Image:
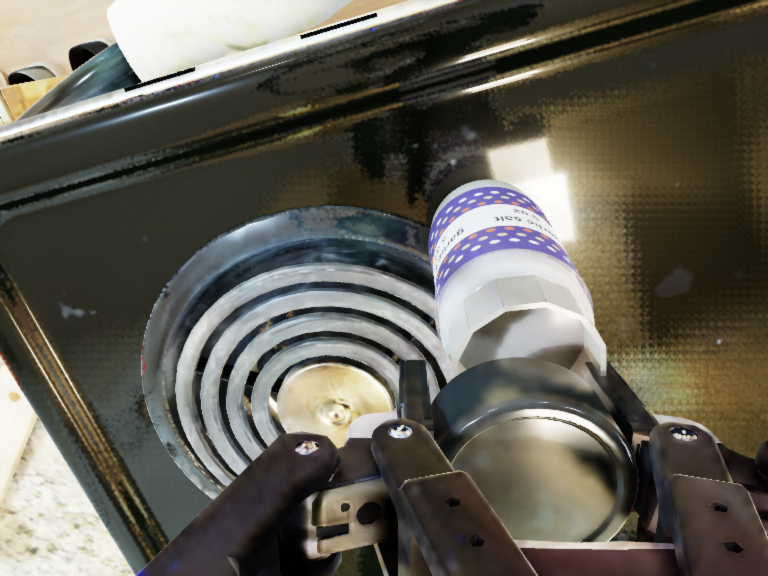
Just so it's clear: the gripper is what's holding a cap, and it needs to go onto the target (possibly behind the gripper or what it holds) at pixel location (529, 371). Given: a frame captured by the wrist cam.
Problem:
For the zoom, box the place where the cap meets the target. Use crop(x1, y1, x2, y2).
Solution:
crop(340, 216, 700, 576)
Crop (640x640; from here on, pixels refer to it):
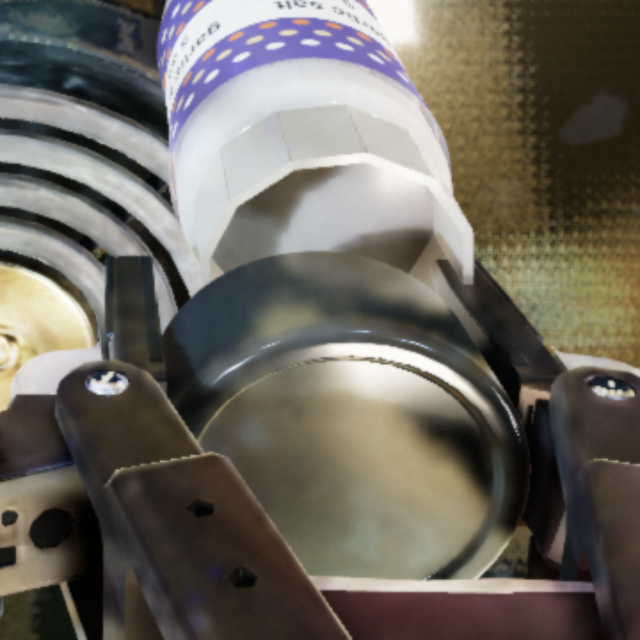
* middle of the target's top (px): (336, 275)
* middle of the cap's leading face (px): (308, 390)
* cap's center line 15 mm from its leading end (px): (330, 459)
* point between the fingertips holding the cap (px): (285, 310)
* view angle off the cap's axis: 36 degrees
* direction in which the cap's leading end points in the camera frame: [0.02, -0.35, 0.94]
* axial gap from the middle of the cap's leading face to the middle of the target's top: 10.9 mm
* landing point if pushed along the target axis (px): (297, 343)
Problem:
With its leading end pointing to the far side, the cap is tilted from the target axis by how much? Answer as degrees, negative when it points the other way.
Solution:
3
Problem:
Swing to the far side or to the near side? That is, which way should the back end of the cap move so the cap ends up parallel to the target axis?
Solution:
far side
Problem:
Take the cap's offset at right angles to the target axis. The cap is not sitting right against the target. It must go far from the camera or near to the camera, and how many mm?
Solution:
Near to the camera, by 9.9 mm.
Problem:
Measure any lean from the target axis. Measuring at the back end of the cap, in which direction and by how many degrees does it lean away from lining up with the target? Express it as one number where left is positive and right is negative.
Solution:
-3°
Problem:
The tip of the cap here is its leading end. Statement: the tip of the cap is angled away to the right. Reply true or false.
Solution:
false
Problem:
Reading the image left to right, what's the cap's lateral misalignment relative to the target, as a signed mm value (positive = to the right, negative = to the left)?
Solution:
-8.0 mm
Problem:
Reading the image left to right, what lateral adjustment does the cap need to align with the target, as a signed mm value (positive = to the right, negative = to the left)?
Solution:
+8.0 mm
